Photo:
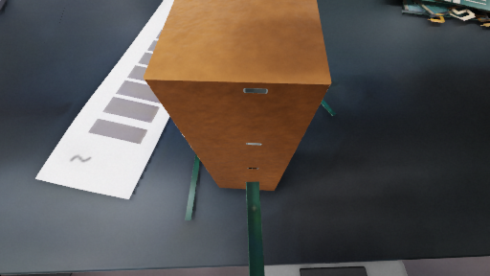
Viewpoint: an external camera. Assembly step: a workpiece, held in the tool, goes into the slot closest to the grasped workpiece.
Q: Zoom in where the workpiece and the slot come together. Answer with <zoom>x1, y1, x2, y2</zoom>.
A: <zoom>150, 96, 330, 276</zoom>
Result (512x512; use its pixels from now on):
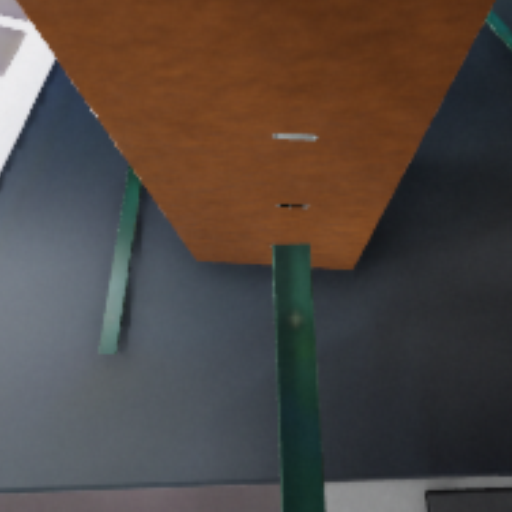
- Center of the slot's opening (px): (295, 136)
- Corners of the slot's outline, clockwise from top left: (275, 133), (315, 135), (314, 140), (275, 138)
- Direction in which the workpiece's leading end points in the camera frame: [-0.04, -0.94, 0.34]
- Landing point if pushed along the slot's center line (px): (295, 136)

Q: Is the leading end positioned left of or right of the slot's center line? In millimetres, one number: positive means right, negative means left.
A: 0

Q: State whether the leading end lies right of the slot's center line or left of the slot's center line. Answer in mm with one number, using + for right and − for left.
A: 0

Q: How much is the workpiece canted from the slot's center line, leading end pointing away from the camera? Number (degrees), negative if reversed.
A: -7

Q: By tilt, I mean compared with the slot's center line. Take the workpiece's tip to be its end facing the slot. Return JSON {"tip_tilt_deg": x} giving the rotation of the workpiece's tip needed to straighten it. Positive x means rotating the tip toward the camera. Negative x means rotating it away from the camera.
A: {"tip_tilt_deg": -7}

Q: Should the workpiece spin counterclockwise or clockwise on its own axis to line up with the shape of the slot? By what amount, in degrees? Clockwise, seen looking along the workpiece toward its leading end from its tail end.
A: Unclear from this view: probably between 3° clockwise and 30° counterclockwise. I'd look again from closer, or from another side.
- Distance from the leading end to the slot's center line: 0 mm
